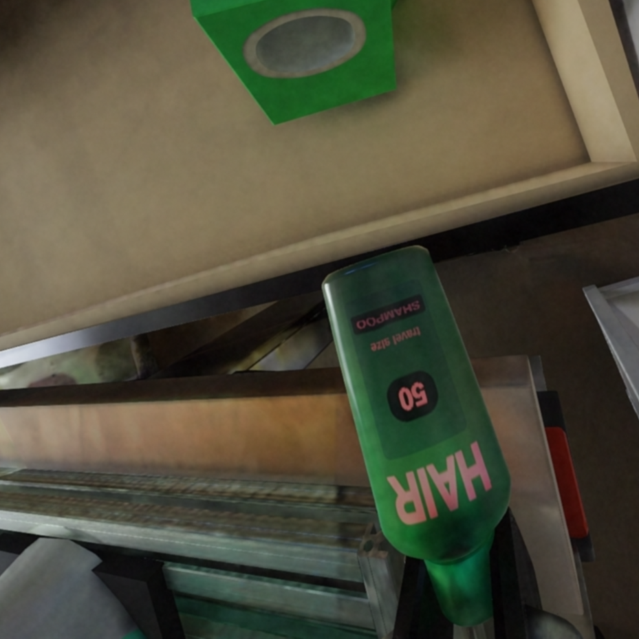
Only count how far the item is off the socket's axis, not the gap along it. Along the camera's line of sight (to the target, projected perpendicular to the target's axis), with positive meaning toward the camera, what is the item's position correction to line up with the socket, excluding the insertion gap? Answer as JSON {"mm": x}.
{"mm": 3}

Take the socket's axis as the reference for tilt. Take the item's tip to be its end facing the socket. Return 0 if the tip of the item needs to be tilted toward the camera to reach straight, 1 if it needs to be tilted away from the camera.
1

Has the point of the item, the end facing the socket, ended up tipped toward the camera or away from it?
Toward the camera
